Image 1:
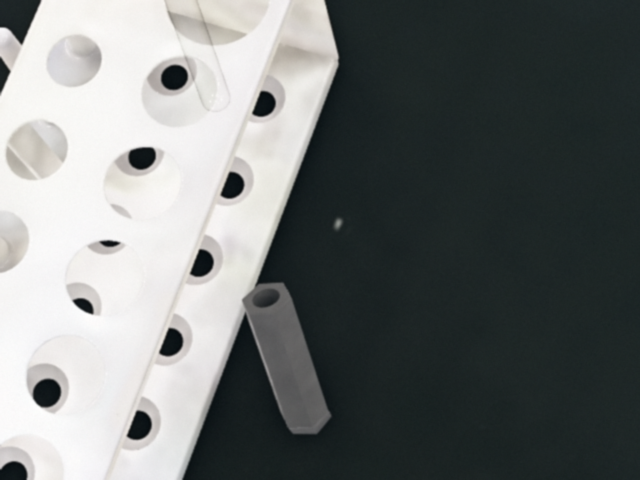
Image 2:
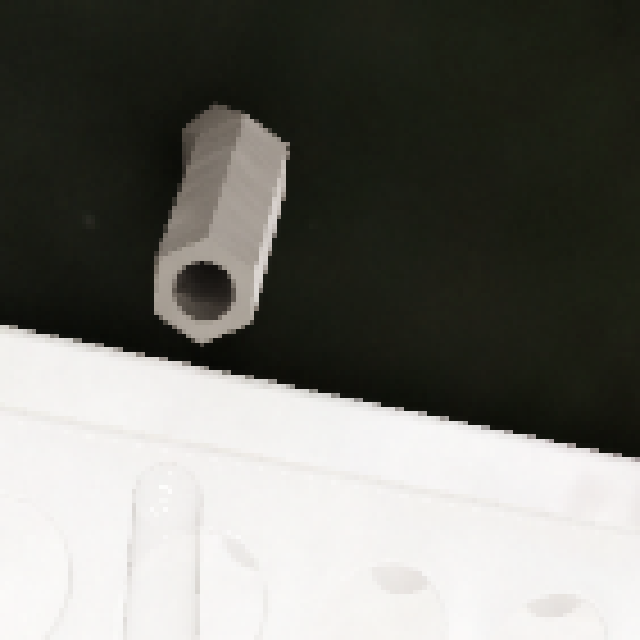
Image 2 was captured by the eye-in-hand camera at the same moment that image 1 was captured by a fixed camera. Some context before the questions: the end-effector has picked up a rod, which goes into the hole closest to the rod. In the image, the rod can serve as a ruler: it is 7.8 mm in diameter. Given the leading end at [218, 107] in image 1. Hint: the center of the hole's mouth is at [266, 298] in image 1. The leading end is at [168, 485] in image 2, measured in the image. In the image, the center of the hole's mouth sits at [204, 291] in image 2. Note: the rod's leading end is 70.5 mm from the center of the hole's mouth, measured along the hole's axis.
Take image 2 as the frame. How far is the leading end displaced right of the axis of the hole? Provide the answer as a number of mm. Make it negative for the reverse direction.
2.3

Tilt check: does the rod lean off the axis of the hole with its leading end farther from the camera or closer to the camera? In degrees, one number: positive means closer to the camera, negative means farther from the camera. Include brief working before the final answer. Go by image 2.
Leading end at [168, 485]
30 mm back along its center line: [161, 612]
If it were straight, that would be at [132, 615]
The difference has a component of 10.4 px closer to the camera
At about 8.42 px/mm, that's 10.4 / 8.42 = 1.2 mm
Its rear end leans asin(1.2 / 30) = 2° that way, so its leading end points farther from the camera
So: -2

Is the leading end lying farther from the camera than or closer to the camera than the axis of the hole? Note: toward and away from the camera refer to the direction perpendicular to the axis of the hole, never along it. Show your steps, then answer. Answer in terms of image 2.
Image 2: leading end at [168, 485], hole at [204, 291]
Image 1: leading end at [218, 107], hole at [266, 298]
Let g be the gap along the axis, d the offset away from image 2's camera, and s the offset to the right in image 2
s ≈ 2.3 mm
In image 2 it looks 21.4 mm out along the axis: 0.4 g + 0.92 d - 0.01 s = 21.4
In image 1 it looks 51.9 mm out along the axis: 0.79 g + 0.36 d - 0.5 s = 51.9
Solving: g = 70.5 mm, d = -7.4 mm
So: Closer

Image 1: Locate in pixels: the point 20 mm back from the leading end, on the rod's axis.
[197, 47]

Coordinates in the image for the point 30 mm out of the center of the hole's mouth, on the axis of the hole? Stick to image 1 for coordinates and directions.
[239, 219]

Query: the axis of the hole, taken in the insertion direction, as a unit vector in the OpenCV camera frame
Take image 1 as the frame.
[0.23, 0.77, 0.59]

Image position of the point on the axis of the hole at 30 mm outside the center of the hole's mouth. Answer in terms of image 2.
[176, 384]

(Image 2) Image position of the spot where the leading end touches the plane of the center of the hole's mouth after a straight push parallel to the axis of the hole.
[234, 248]

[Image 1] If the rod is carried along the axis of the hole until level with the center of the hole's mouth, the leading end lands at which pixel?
[284, 305]
